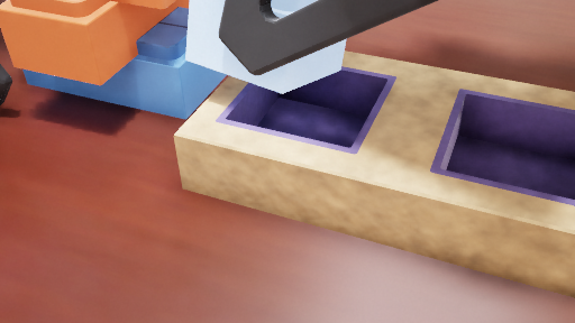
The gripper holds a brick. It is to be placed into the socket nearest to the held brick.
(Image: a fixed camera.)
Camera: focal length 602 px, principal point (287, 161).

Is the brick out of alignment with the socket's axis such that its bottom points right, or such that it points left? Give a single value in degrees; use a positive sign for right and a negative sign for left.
-9.2

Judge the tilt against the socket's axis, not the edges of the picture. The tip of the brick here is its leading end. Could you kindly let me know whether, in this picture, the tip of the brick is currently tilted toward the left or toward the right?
The tip is tilted toward the left.

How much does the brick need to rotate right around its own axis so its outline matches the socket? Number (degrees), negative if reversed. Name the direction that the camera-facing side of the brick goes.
10.2

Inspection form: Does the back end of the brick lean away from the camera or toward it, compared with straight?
The back end leans 12.8° away from the camera.

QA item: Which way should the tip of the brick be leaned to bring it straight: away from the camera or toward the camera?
The tip should be leaned 12.8° away from the camera.

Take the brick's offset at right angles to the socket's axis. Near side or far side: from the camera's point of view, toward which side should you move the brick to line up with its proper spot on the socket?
Near side

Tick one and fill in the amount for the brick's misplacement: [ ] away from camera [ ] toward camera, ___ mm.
Away from camera, 7 mm

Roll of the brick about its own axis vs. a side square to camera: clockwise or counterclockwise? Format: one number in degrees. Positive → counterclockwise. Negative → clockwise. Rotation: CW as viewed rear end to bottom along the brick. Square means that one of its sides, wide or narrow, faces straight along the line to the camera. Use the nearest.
-31.8
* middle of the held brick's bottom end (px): (265, 65)
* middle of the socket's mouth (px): (310, 98)
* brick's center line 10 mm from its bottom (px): (270, 30)
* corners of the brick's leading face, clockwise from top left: (184, 60), (252, 42), (341, 70), (282, 94)
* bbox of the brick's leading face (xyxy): [184, 42, 341, 94]
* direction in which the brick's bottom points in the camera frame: [-0.14, 0.89, 0.43]
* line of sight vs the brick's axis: 73.0°
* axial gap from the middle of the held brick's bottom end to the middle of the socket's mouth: 6 mm
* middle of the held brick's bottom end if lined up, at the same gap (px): (310, 77)
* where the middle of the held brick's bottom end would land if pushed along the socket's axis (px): (266, 85)
